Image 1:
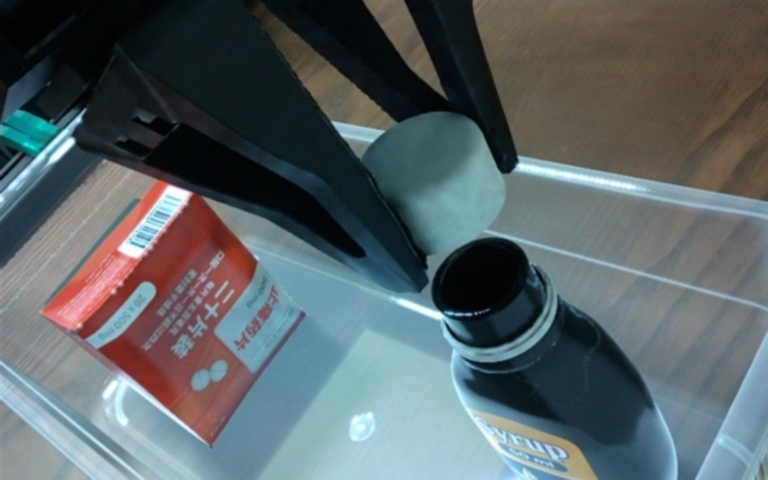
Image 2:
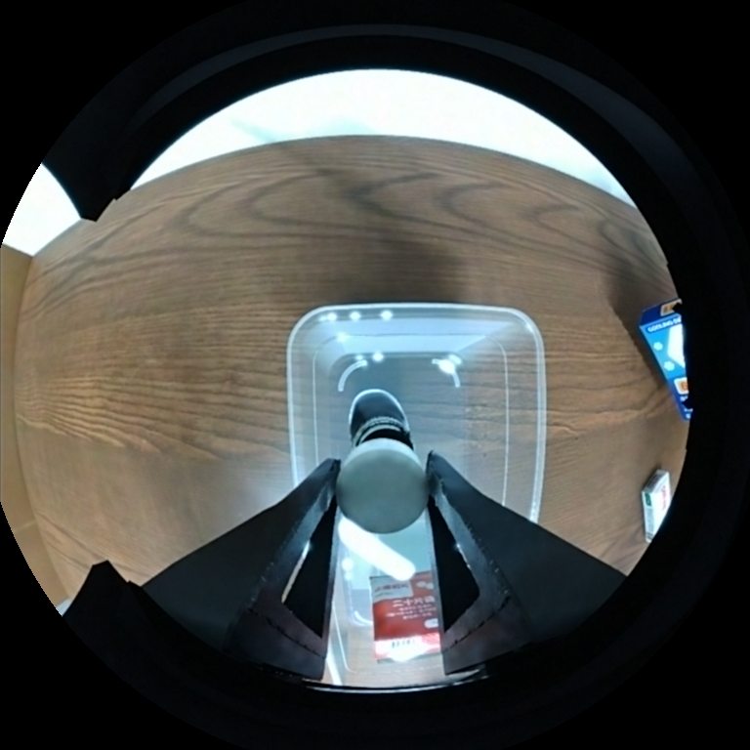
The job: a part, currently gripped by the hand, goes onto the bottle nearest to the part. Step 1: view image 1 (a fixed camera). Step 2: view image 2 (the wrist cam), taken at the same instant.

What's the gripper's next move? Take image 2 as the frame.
Tilt the part's rear end 4 degrees right, pivoting on its leading end. Move the part 3.9 mm right and 2.1 mm towards the camera. Then push it straight on.

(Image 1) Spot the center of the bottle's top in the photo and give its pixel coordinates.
[477, 276]

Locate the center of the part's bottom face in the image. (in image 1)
[441, 206]

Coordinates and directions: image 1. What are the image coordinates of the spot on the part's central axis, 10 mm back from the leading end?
[425, 174]

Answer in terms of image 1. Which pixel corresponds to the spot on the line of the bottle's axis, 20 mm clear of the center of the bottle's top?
[444, 222]

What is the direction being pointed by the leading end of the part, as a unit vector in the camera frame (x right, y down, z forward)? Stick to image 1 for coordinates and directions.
[0.39, 0.67, 0.63]

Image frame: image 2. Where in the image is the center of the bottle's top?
[386, 456]

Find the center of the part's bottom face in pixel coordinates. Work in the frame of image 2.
[382, 479]

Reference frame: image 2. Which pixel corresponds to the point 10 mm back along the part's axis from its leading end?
[382, 489]

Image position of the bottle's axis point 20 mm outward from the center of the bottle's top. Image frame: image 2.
[391, 470]

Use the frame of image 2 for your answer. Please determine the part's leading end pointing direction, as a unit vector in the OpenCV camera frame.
[0.03, 0.05, 1.00]

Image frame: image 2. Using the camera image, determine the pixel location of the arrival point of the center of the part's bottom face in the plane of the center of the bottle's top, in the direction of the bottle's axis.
[378, 463]

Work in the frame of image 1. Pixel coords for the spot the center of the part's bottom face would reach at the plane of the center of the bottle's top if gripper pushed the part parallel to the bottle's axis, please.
[475, 262]

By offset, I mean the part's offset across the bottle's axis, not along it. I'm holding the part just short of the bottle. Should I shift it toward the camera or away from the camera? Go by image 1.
I should shift it toward the camera.

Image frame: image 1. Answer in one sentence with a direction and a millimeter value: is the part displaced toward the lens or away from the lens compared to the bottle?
It is displaced 4.3 mm away from the lens.
